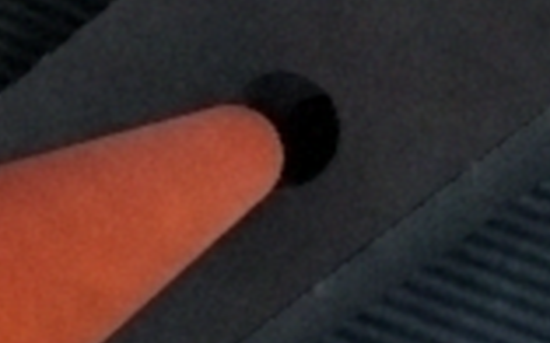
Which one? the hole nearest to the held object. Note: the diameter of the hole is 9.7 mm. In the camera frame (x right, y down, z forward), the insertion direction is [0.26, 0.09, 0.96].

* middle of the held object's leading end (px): (232, 155)
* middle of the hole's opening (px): (280, 129)
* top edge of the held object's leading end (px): (231, 104)
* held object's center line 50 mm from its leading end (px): (113, 220)
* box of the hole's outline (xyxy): [223, 71, 339, 188]
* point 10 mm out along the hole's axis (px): (257, 122)
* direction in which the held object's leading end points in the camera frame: [0.17, -0.02, 0.99]
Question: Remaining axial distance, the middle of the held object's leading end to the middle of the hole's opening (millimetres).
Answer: Hard to tell when looking along the axis: roughly 0 to 14 mm. A side view would settle it.
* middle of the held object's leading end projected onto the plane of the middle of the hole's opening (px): (240, 156)
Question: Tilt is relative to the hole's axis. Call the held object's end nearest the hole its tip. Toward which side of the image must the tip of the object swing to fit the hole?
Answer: Right
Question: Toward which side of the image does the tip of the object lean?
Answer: Left
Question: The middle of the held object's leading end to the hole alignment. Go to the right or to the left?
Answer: right
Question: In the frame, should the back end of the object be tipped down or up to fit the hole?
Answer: up
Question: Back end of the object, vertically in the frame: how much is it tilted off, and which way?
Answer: 6°, down
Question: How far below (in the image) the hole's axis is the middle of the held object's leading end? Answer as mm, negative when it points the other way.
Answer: 2
